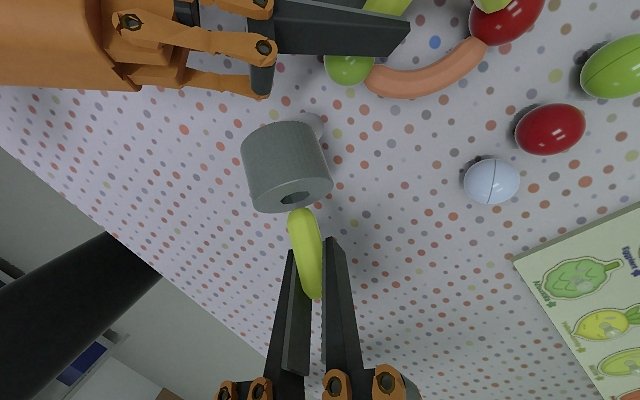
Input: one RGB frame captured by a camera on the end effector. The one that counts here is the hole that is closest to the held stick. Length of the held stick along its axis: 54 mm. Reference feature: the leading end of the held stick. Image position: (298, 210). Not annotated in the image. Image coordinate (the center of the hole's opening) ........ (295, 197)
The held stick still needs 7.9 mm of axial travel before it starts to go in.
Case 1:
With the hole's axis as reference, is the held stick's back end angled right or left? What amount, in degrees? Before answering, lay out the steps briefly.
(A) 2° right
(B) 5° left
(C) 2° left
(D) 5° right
Leading end at (298, 210)
50 mm back along its center line: (319, 290)
If it were straight, that would be at (322, 289)
The difference has a component of 3.1 px left
At about 1.73 px/mm, that's 3.1 / 1.73 = 1.8 mm
Its back end leans asin(1.8 / 50) = 2° that way, so its leading end points right
Answer: C
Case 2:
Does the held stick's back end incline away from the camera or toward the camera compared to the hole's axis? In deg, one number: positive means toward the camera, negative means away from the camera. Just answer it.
-3
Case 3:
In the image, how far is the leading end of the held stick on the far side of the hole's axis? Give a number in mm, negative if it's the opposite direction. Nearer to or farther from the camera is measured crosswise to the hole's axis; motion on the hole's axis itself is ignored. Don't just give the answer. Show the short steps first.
Leading end at (298, 210), hole at (295, 197)
Gap along the axis ≈ 7.9 mm
Pushed straight in, it lands at (295, 198)
Its miss has a component of 0.9 px away from the camera
Scale that way ≈ 0.51 px/mm
Offset = 0.9 / 0.51 = 1.8 mm
Answer: 1.8
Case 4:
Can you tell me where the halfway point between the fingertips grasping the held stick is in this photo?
(317, 255)
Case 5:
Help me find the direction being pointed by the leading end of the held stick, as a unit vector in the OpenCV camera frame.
[-0.27, -0.93, 0.24]
